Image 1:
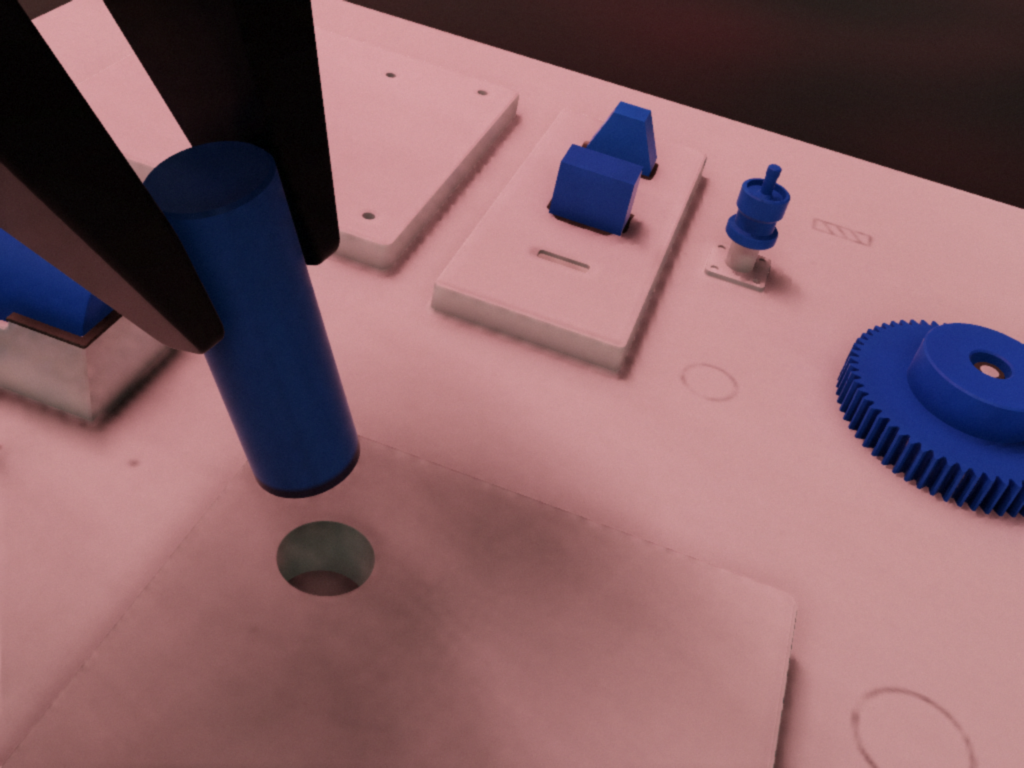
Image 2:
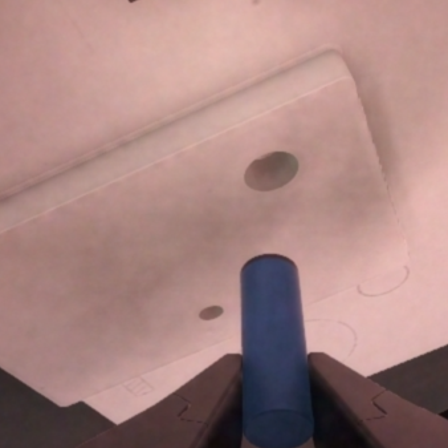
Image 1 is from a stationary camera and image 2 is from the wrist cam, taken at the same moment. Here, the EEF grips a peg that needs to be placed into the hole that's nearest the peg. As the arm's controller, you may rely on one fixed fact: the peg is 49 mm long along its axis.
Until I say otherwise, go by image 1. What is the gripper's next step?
Swing the peg's tail end 16 degrees right and 3 degrees farther from the camera, pivoting on its leading end. Move the peg 4.3 mm right and 9.6 mm farther from the camera. Then push it straight in.
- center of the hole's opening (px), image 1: (326, 556)
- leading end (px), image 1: (307, 458)
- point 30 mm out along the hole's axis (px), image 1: (338, 431)
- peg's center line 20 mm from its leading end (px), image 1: (272, 360)
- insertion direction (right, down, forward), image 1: [-0.17, 0.76, 0.63]
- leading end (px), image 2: (269, 273)
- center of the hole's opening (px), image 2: (271, 172)
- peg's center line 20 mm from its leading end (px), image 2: (273, 330)
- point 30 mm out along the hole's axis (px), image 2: (301, 250)
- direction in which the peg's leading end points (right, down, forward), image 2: [-0.01, -0.64, 0.77]
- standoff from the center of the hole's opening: 33.0 mm
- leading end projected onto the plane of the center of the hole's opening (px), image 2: (239, 185)
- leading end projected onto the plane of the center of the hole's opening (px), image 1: (296, 599)
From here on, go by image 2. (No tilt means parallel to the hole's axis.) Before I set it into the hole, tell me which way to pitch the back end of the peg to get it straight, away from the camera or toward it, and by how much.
Away from the camera by 13°
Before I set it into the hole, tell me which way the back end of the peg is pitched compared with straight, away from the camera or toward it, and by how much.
Toward the camera by 13°
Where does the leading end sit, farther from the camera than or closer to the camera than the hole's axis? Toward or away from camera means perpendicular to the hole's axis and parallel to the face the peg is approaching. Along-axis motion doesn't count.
farther
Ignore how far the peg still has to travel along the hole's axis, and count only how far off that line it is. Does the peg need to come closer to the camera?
Yes.
